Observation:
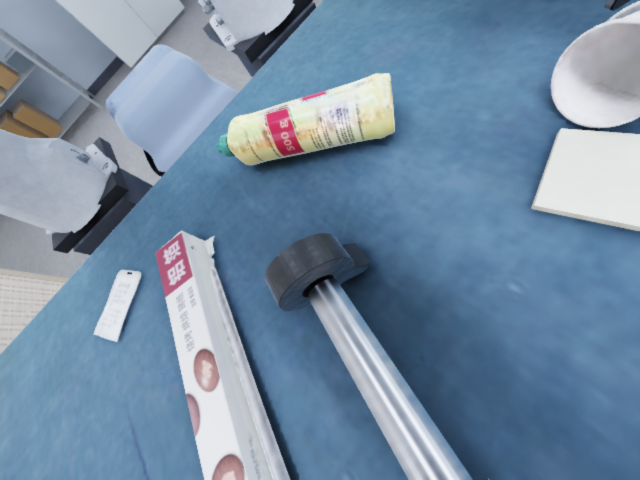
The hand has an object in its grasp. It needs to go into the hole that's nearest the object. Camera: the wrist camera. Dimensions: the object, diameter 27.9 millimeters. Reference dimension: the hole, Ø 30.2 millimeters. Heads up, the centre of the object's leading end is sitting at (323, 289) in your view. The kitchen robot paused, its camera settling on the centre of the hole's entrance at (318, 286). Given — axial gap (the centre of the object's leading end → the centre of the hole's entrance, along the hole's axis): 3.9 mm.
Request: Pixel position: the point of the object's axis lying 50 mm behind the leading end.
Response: (356, 344)
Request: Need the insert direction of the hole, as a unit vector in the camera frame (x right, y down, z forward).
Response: [-0.51, -0.72, 0.48]
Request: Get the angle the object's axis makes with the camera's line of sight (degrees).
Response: 63.2°
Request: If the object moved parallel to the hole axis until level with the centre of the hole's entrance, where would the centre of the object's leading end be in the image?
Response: (320, 286)
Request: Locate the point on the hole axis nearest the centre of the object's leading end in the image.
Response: (320, 290)
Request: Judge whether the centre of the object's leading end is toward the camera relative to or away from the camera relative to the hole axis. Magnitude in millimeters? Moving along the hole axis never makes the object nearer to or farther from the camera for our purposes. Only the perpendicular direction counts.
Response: Hard to tell from this view: probably between 1.0 mm toward and 9.0 mm away. I'd look again from closer, or from another side.
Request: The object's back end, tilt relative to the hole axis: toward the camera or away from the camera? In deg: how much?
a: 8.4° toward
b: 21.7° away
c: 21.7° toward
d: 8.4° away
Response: a
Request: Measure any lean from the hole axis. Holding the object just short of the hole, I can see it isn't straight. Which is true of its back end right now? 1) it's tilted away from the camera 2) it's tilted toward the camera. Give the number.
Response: 2
